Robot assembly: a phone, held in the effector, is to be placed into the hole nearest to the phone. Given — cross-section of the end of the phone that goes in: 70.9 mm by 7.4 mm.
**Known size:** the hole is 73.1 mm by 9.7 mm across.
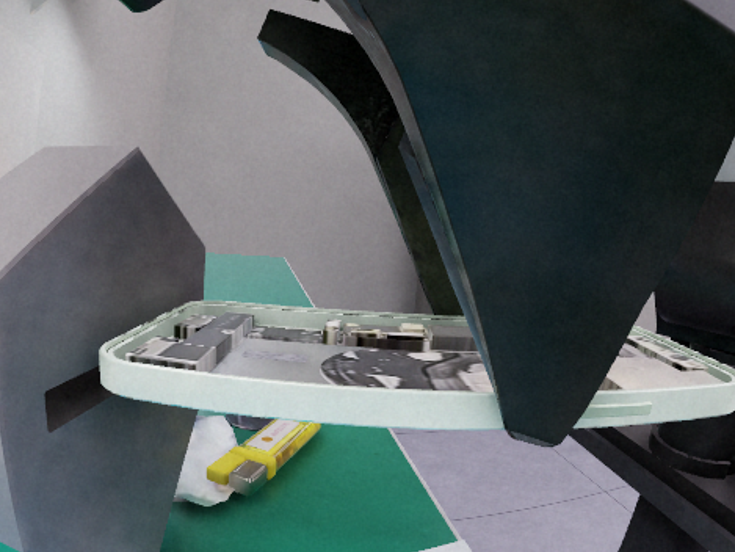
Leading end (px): (149, 333)
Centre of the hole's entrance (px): (132, 366)
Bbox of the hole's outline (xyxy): [44, 321, 188, 434]
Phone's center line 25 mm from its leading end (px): (240, 343)
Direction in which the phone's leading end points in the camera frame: [-0.99, -0.06, 0.12]
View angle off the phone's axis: 66 degrees
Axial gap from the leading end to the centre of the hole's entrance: 3.9 mm
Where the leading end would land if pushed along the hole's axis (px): (137, 331)
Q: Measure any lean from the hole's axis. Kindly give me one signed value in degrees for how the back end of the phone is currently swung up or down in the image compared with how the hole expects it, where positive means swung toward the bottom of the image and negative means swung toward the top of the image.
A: -2°
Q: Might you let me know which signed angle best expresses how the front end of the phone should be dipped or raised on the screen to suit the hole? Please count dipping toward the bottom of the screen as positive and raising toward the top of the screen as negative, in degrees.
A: -2°
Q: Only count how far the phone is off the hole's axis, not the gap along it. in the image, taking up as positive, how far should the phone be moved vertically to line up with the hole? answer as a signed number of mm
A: -9.6 mm
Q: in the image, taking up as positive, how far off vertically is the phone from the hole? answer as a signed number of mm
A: +9.6 mm
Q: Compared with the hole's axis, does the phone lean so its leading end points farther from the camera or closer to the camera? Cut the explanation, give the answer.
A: Closer
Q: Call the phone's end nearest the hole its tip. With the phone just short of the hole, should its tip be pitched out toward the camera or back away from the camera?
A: Back away from the camera
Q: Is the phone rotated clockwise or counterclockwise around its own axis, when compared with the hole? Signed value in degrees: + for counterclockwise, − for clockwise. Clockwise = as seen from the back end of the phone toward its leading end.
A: 0
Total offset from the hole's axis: 9.6 mm
